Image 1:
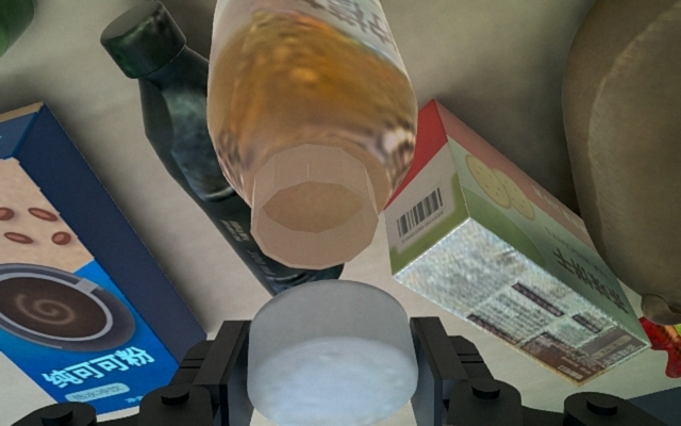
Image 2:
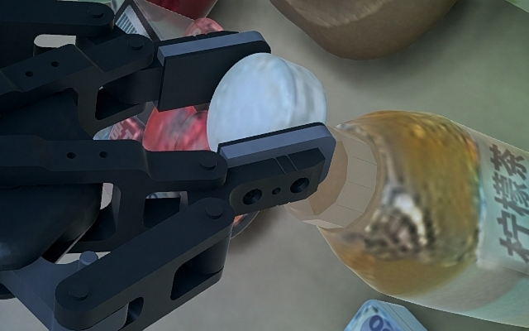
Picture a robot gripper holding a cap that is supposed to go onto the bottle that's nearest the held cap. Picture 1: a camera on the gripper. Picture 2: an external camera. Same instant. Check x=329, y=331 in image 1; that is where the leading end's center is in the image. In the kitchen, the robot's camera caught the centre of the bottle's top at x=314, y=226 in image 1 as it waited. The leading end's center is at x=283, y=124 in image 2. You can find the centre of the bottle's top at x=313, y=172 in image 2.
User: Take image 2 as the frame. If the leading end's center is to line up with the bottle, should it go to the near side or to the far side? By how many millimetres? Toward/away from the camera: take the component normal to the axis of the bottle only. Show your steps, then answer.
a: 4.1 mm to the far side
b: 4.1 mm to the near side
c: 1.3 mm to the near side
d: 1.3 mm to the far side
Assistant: Image 2: leading end at x=283, y=124, bottle at x=313, y=172
Image 1: leading end at x=329, y=331, bottle at x=314, y=226
Let g be the gap along the axis, d the offset away from image 2's camera, and s the offset downward in image 2
s ≈ -12.0 mm
In image 2 it looks 14.0 mm out along the axis: 0.7 g + 0.71 d + 0.01 s = 14.0
In image 1 it looks 25.7 mm out along the axis: 0.68 g - 0.36 d - 0.64 s = 25.7
Solving: g = 24.3 mm, d = -4.1 mm
=> a
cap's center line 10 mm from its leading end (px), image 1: x=331, y=366
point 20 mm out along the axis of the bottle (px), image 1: x=317, y=284
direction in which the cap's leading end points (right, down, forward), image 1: [-0.08, -0.67, 0.74]
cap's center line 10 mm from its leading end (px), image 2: x=261, y=116
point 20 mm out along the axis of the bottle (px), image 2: x=272, y=159
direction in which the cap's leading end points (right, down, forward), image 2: [0.70, 0.23, 0.67]
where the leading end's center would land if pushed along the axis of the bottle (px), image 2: x=333, y=141
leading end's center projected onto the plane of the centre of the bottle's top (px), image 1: x=324, y=259
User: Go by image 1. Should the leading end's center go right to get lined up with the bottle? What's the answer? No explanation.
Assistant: no
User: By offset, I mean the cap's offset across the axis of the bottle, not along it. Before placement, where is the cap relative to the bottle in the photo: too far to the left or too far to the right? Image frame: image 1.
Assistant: It's too far to the right.
